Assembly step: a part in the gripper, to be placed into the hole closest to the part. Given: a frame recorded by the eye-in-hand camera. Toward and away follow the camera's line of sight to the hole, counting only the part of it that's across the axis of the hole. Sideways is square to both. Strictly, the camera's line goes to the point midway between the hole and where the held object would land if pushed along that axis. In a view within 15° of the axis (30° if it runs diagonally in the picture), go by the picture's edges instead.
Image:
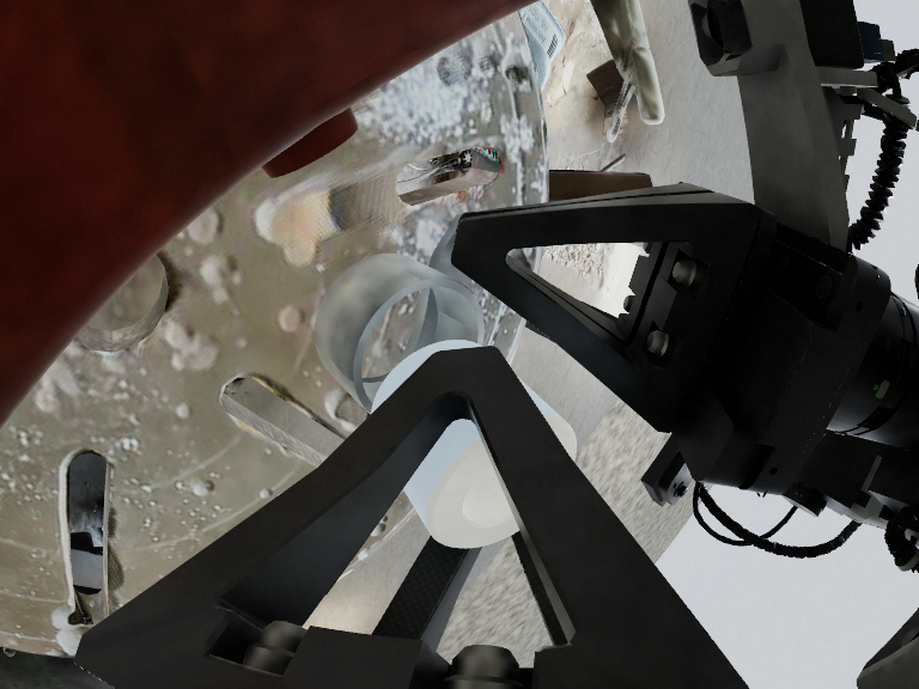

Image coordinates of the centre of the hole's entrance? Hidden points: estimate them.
(423, 354)

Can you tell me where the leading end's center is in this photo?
(437, 401)

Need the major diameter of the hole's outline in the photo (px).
141 px

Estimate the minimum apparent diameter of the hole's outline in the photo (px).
101 px

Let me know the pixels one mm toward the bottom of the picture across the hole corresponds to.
4.0

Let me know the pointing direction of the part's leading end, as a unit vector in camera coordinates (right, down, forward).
[-0.47, -0.46, 0.76]

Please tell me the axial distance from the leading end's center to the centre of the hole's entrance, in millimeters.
9.6 mm

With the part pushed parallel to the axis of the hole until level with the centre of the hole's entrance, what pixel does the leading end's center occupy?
(414, 383)

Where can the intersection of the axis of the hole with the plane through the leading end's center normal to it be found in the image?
(447, 371)

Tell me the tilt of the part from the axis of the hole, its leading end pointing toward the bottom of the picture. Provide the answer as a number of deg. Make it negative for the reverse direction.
-8

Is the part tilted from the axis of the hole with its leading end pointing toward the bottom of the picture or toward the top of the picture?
Up

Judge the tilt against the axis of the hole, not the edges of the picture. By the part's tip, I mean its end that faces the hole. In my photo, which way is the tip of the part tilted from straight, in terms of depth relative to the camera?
Away from the camera

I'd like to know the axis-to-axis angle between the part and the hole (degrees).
10°
